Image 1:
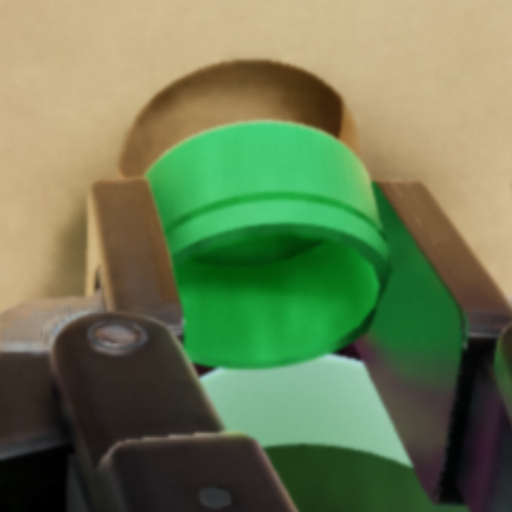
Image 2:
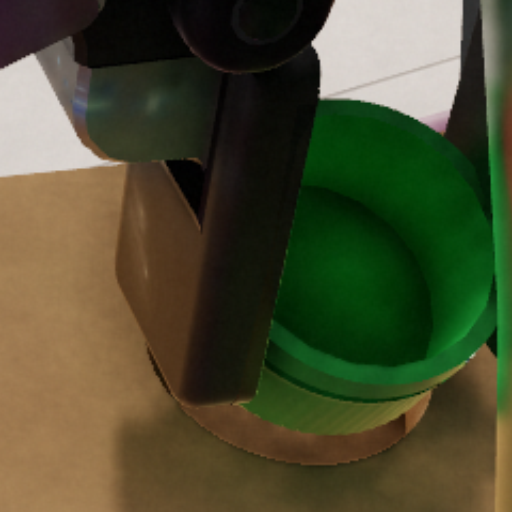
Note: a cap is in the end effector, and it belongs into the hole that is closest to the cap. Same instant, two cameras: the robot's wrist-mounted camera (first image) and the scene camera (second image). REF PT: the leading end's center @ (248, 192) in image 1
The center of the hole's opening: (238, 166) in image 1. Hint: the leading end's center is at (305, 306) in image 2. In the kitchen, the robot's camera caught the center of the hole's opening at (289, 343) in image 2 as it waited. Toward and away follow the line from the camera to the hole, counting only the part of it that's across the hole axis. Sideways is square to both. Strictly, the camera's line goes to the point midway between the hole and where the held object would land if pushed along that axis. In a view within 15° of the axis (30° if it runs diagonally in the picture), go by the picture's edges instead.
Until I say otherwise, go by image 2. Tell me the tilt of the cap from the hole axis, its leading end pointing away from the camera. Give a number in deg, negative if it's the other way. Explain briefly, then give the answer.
Leading end at (305, 306)
10 mm back along its center line: (339, 265)
If it were straight, that would be at (330, 240)
The difference has a component of 17.5 px closer to the camera
At about 7.26 px/mm, that's 17.5 / 7.26 = 2.4 mm
Its rear end leans asin(2.4 / 10) = 14° that way, so its leading end points farther from the camera
Answer: 14

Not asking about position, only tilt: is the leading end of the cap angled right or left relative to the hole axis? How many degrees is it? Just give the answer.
10 degrees left

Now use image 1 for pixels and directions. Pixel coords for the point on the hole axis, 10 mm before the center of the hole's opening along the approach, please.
(252, 211)

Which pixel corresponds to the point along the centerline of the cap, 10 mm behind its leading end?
(258, 257)

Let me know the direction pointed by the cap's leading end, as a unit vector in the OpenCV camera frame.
[-0.01, -0.77, 0.64]

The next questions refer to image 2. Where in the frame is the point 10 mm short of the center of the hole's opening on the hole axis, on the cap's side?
(313, 280)

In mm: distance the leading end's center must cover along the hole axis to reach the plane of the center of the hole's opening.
5.9 mm

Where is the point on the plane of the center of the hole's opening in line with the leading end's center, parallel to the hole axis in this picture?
(291, 342)

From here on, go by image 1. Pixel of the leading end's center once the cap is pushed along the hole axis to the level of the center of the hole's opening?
(240, 166)
